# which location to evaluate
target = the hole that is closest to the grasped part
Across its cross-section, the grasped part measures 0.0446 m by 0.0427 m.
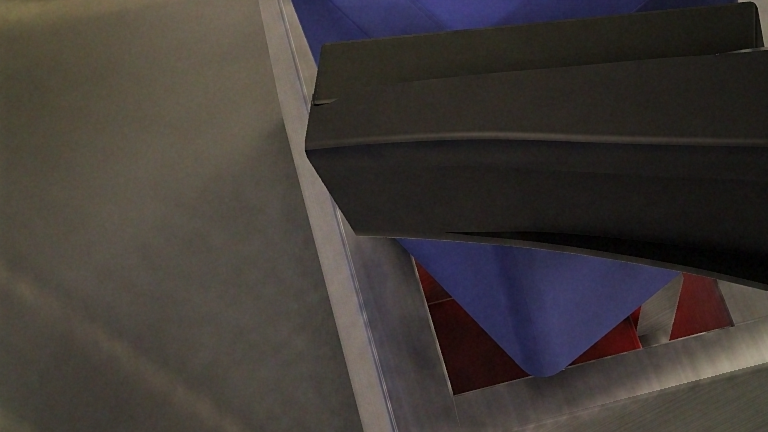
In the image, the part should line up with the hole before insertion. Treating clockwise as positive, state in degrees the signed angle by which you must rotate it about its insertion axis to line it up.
+24°
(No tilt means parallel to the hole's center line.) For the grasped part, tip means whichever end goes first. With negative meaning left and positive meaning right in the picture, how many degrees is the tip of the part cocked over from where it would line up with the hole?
8°
